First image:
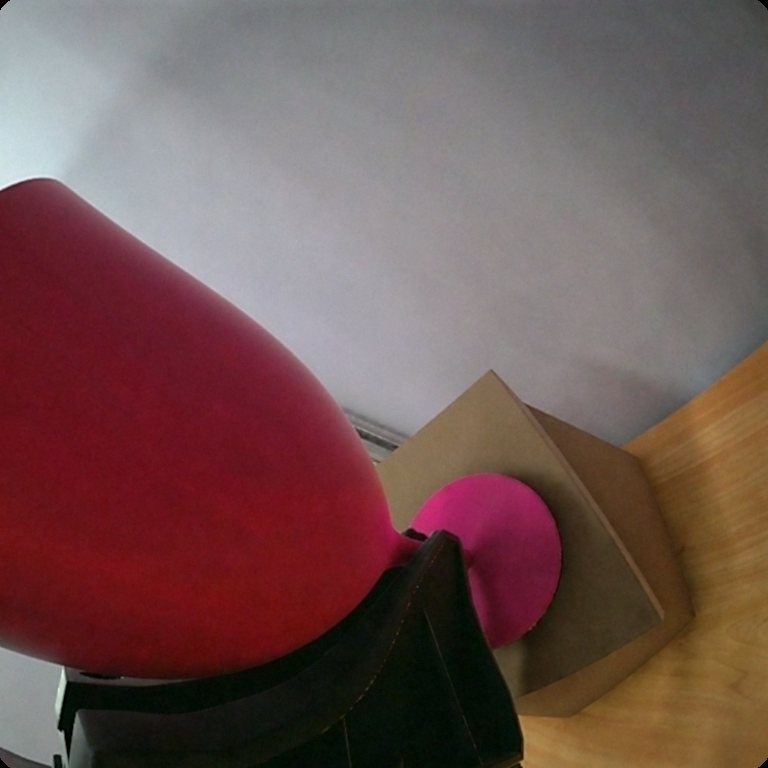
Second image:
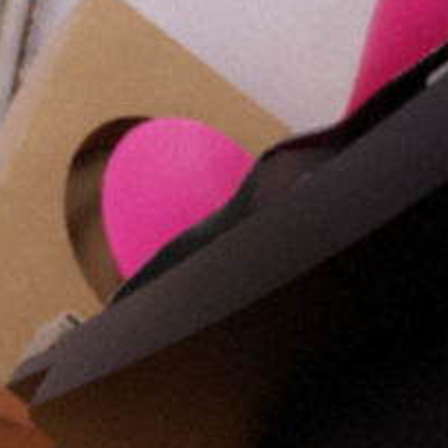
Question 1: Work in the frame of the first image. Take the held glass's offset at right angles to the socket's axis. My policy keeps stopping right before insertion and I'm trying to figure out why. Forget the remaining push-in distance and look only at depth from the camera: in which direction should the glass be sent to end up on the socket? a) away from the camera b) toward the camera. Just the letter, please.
a
